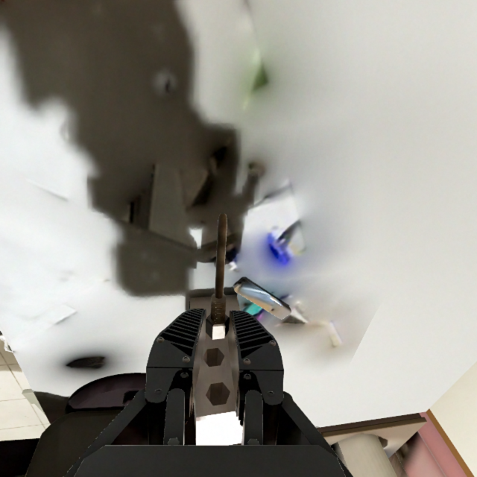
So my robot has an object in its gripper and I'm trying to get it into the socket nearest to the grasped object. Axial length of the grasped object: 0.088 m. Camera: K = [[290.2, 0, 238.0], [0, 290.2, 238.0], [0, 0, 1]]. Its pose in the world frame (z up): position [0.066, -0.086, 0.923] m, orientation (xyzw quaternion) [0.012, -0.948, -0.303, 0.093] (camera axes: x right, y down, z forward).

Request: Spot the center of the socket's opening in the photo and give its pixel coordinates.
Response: [213, 357]

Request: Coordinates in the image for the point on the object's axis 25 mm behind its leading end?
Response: [218, 303]

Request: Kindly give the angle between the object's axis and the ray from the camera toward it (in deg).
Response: 46

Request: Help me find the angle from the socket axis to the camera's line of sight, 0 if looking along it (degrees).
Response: 33

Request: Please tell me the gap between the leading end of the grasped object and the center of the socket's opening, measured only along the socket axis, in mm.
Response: 35

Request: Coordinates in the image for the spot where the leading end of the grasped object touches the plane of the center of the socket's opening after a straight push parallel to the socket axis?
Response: [215, 361]

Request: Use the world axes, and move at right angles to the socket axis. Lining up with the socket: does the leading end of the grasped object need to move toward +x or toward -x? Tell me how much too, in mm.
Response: 1 mm +x

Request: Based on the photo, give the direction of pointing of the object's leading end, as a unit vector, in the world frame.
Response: [0.02, 0.99, 0.15]

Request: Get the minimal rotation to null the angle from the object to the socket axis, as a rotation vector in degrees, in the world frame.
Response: [-9, 0, 1]

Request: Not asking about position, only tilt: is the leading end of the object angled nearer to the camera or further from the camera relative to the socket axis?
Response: nearer

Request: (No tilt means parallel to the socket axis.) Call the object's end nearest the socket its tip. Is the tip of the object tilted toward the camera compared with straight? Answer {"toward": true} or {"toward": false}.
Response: {"toward": true}

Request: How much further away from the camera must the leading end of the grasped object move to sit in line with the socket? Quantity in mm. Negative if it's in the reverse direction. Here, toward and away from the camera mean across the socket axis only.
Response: 3
